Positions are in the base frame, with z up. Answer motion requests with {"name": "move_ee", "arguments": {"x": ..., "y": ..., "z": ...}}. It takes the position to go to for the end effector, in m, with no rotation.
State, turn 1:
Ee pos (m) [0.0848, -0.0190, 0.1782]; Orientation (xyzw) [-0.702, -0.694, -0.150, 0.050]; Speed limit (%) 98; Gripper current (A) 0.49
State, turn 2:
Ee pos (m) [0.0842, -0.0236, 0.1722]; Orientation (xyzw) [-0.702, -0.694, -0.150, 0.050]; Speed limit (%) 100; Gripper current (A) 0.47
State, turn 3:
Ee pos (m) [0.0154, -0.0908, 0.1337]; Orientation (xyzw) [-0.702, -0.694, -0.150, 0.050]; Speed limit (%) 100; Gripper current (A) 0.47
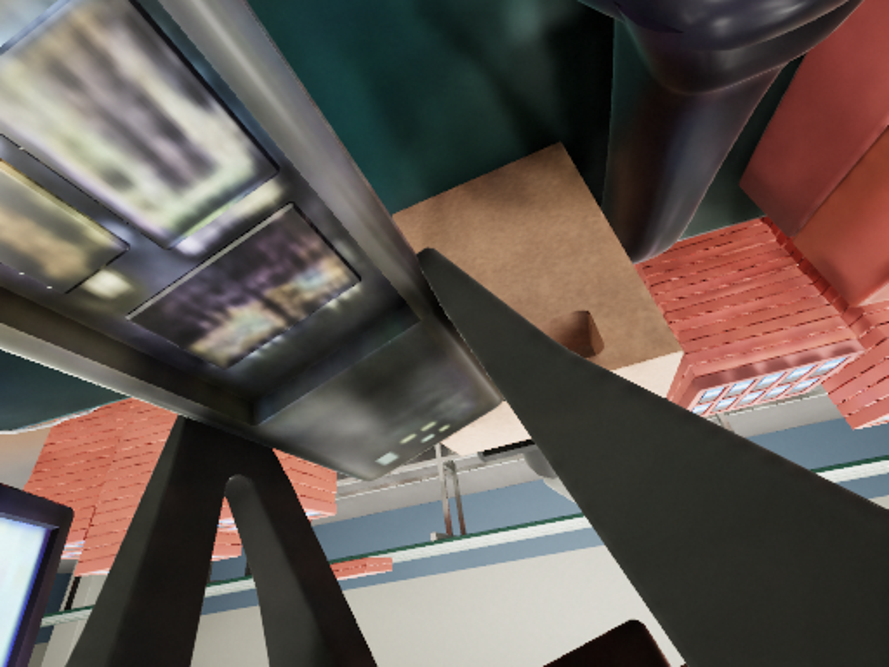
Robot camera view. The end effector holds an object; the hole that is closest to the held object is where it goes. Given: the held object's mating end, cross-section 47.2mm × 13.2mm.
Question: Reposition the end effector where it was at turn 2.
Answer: {"name": "move_ee", "arguments": {"x": 0.0842, "y": -0.0236, "z": 0.1722}}

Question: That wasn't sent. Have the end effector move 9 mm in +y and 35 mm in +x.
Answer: {"name": "move_ee", "arguments": {"x": 0.0504, "y": -0.0818, "z": 0.1337}}

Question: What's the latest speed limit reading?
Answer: 100%
